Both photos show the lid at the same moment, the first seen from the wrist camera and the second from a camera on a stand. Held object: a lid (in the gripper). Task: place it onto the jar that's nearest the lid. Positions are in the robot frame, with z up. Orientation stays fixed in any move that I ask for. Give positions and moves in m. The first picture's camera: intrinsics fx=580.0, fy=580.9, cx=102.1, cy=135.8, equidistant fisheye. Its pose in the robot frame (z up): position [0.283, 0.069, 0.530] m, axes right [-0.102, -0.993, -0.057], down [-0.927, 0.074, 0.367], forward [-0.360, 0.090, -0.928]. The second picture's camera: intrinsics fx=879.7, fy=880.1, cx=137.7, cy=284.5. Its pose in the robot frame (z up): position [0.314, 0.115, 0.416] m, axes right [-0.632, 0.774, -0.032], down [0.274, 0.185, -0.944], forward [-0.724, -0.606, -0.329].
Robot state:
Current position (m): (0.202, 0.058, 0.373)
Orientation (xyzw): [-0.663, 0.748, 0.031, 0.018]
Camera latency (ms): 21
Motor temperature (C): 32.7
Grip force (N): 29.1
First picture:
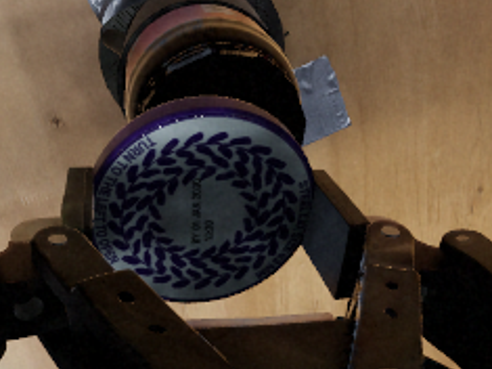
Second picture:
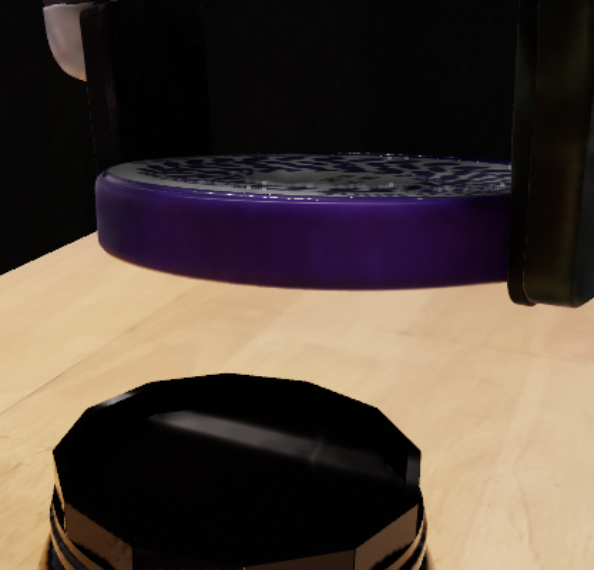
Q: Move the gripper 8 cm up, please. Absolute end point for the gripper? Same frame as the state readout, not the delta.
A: (0.202, 0.058, 0.453)
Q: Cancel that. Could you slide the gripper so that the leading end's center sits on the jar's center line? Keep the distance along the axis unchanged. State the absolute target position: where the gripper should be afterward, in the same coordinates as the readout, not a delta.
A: (0.206, 0.045, 0.373)
